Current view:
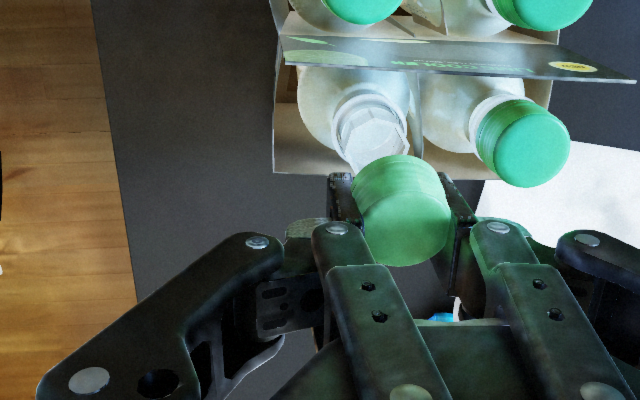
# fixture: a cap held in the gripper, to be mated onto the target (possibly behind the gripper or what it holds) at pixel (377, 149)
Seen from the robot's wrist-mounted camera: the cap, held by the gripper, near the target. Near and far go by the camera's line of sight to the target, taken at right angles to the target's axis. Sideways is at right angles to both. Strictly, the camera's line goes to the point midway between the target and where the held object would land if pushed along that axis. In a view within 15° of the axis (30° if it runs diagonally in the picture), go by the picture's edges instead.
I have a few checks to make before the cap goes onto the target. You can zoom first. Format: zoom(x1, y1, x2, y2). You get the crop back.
zoom(290, 100, 480, 290)
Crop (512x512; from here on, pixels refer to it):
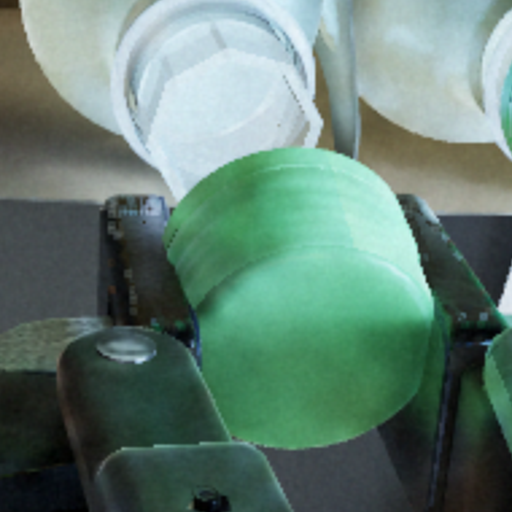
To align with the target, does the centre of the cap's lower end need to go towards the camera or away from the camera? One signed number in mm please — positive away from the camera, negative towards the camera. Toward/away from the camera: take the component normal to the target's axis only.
-5.6
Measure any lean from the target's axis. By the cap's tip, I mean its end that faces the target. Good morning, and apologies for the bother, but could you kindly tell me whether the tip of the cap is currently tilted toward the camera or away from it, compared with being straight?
Toward
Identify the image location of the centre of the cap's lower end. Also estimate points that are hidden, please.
(282, 252)
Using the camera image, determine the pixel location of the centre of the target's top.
(234, 133)
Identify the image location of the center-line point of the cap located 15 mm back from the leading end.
(305, 341)
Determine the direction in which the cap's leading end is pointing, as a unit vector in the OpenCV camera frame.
[-0.04, -0.58, 0.82]
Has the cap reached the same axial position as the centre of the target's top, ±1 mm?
No
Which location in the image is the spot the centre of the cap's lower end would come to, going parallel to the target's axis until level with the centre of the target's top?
(248, 175)
